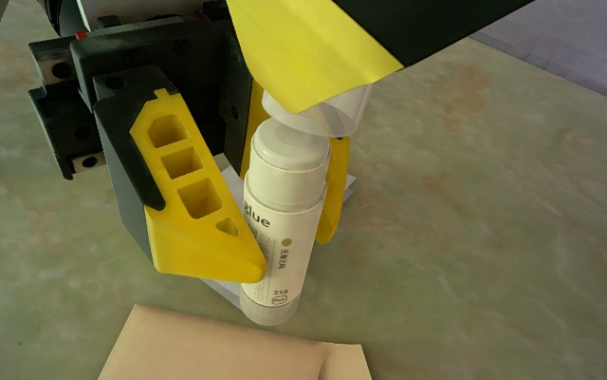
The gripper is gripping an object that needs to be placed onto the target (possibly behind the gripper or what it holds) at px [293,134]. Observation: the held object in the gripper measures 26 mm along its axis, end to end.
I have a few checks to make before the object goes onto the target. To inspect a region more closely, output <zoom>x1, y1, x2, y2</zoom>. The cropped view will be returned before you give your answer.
<zoom>230, 10, 430, 210</zoom>
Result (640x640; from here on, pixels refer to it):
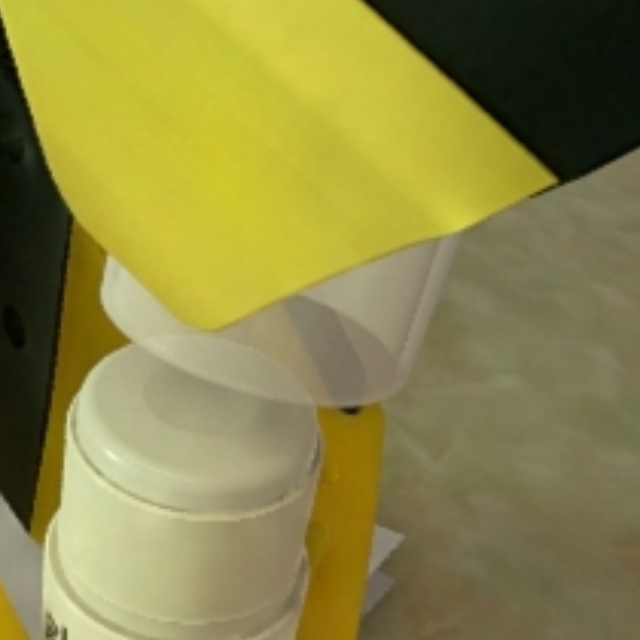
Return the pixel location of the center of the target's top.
(201, 397)
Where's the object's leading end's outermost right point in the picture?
(407, 373)
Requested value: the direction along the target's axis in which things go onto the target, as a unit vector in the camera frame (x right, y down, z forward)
[-0.13, 0.68, 0.72]
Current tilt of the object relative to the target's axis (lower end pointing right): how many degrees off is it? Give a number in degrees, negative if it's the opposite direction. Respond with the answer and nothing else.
-6
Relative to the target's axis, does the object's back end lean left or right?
right
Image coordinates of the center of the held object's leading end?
(256, 331)
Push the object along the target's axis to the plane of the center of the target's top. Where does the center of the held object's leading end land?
(243, 408)
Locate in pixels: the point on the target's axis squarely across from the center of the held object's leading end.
(212, 321)
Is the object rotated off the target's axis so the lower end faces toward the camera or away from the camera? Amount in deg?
14 deg toward
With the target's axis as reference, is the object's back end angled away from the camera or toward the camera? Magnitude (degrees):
14 deg away
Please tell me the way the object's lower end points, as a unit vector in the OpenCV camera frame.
[-0.25, 0.81, 0.52]
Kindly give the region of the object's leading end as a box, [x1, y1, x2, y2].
[99, 265, 407, 409]
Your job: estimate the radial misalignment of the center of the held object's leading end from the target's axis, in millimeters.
3.7
